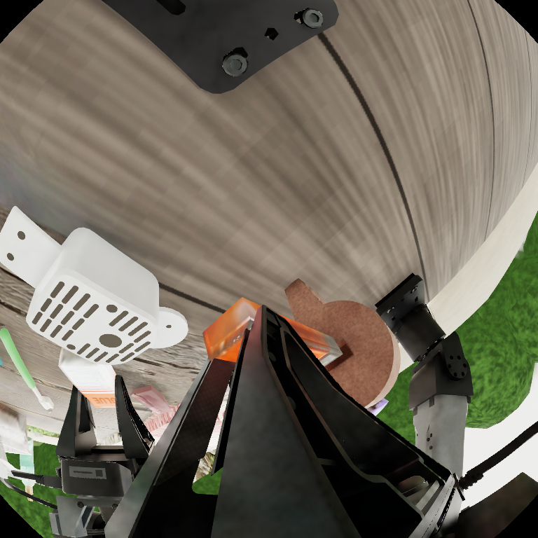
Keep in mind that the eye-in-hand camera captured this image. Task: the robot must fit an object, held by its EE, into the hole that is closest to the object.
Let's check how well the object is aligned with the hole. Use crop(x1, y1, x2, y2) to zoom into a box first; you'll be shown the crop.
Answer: crop(280, 310, 380, 410)
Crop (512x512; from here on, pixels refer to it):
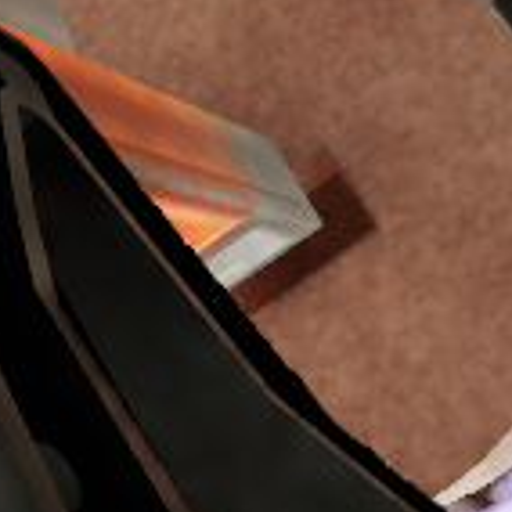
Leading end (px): (219, 236)
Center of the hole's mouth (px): (276, 238)
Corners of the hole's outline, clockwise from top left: (180, 248), (325, 143), (378, 227), (225, 332)
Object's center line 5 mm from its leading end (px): (201, 232)
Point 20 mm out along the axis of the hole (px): (207, 217)
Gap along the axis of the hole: 12.5 mm
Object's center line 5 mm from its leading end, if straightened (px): (201, 231)
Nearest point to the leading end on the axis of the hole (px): (235, 226)
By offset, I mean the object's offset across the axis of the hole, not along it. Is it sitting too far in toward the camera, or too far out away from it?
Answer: Too far out away from it
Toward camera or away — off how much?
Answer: 1.4 mm away from the camera.
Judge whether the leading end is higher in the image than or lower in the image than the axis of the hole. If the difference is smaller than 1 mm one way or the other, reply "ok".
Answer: Lower
